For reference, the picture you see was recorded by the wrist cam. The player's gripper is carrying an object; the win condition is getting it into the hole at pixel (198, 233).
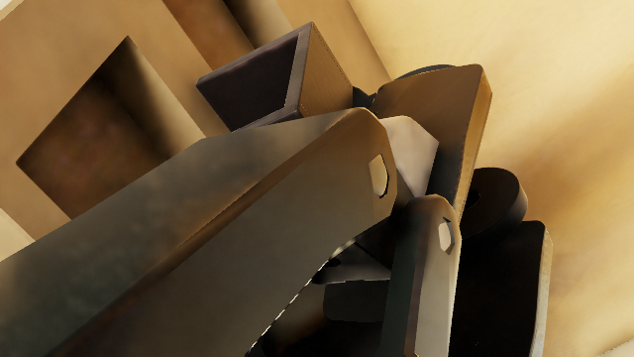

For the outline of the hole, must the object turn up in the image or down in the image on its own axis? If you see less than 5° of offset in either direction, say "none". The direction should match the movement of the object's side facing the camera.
none
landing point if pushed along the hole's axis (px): [256, 244]
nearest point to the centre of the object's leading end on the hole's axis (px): [218, 230]
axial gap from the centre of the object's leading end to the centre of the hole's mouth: 5.6 mm
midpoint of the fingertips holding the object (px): [471, 161]
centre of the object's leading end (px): [275, 241]
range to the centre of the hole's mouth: 15.0 cm
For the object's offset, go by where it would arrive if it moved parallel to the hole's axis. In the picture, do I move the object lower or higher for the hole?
Move it higher in the picture.
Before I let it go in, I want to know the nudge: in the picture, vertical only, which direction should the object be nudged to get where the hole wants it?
Up
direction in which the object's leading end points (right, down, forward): [-0.86, 0.36, 0.35]
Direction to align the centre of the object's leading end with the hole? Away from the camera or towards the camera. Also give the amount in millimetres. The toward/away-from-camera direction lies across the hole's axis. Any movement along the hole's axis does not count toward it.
19.6 mm towards
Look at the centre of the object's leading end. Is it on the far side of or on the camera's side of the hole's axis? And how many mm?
19.6 mm to the far side
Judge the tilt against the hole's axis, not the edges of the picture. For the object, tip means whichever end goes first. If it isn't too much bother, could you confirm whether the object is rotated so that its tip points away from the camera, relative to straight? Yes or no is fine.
No
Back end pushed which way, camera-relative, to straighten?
Toward the camera.
